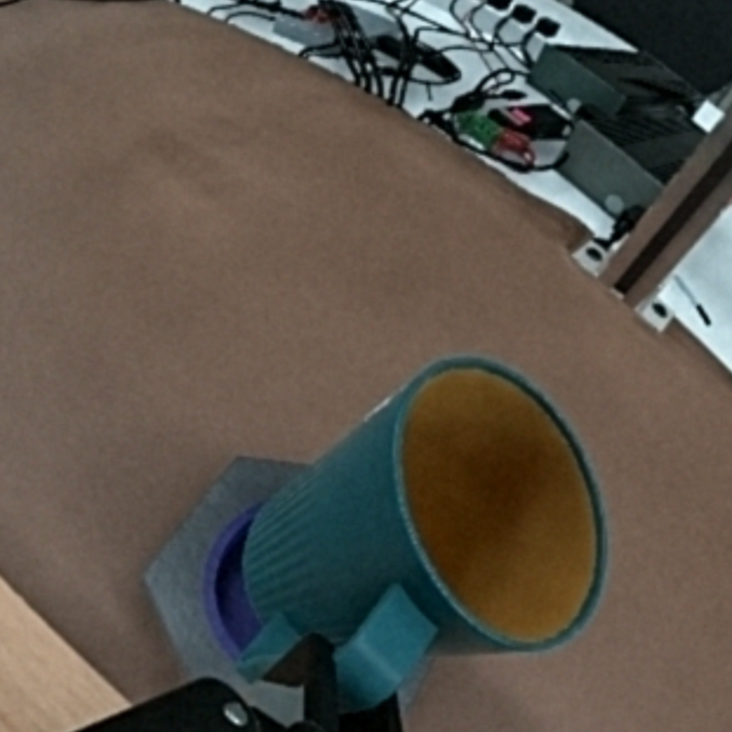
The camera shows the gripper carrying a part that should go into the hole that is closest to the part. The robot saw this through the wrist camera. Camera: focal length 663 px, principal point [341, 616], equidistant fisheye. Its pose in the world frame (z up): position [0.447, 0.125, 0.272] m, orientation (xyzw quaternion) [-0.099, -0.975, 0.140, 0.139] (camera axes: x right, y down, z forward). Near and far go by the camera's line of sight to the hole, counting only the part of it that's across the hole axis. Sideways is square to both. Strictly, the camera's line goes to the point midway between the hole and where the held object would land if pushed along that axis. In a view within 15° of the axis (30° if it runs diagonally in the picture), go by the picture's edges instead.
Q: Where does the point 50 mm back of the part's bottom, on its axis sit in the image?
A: [407, 540]

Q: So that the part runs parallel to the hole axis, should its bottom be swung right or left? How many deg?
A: Right, 19°

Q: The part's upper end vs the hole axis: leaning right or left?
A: Right

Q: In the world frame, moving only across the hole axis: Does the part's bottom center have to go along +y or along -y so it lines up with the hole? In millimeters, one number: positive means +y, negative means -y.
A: 1

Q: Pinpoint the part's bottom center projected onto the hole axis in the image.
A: [317, 577]

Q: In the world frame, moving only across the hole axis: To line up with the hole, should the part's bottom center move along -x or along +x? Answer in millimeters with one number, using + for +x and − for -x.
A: 3

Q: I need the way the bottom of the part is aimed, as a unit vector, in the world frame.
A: [0.28, -0.18, -0.94]

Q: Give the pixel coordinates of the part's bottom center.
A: [325, 573]

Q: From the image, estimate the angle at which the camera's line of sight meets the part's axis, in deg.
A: 34°

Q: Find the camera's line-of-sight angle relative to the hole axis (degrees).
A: 23°

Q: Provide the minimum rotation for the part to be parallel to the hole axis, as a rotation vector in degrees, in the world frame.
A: [10, 16, 0]

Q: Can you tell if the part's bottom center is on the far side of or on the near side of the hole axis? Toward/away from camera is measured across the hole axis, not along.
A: Far side

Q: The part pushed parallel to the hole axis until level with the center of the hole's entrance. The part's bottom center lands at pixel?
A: [317, 586]

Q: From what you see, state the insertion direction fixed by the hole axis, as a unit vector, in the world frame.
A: [0.00, 0.00, -1.00]

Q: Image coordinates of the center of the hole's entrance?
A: [310, 589]
